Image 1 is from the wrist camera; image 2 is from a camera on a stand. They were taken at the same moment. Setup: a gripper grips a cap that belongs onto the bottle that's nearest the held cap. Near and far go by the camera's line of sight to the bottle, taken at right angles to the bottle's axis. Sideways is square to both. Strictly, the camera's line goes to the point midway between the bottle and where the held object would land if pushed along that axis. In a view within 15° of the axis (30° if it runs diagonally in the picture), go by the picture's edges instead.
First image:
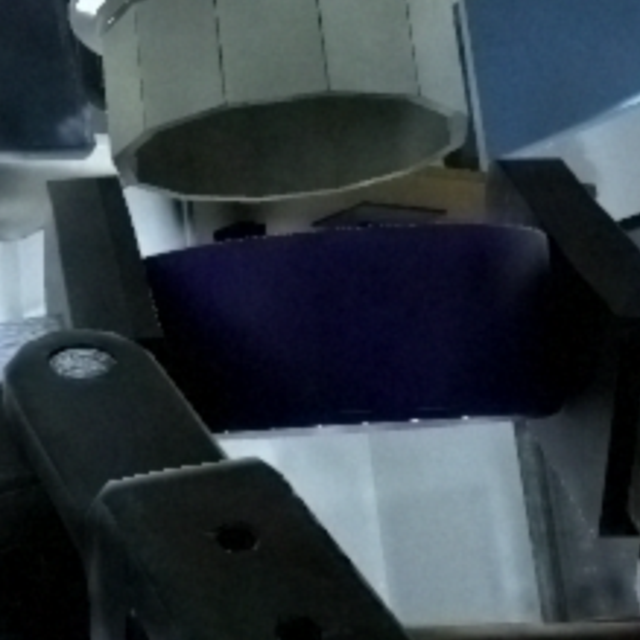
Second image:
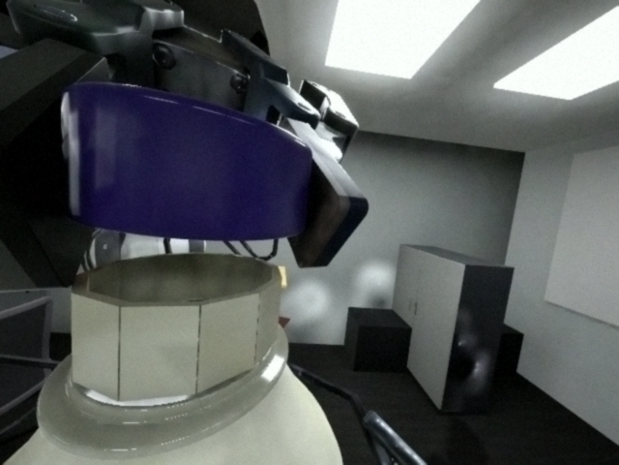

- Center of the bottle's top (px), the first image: (289, 152)
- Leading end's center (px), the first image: (324, 253)
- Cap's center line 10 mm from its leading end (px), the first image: (333, 357)
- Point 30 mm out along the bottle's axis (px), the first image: (325, 455)
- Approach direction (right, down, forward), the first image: [-0.06, -0.95, 0.30]
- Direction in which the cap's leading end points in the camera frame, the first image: [-0.05, -0.98, 0.19]
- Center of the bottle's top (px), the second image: (197, 269)
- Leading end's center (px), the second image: (210, 217)
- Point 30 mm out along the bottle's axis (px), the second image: (204, 118)
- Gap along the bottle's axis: 10.8 mm
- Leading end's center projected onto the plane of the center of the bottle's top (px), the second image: (207, 267)
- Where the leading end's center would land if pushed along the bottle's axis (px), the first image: (312, 147)

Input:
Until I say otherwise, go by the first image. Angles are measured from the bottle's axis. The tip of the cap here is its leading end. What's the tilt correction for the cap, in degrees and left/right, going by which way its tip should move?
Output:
2° left

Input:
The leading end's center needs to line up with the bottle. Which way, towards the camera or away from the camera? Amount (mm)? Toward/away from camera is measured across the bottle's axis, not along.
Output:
0.6 mm away

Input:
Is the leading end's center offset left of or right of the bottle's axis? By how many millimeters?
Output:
2.2 mm right

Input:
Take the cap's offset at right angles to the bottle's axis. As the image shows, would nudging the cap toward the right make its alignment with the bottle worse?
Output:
Yes

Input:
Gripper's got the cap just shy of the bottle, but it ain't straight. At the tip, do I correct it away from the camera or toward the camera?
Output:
Away

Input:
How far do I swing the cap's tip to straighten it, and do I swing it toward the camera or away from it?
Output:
6°, away from the camera

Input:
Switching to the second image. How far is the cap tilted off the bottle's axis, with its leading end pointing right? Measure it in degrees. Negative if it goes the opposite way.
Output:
0
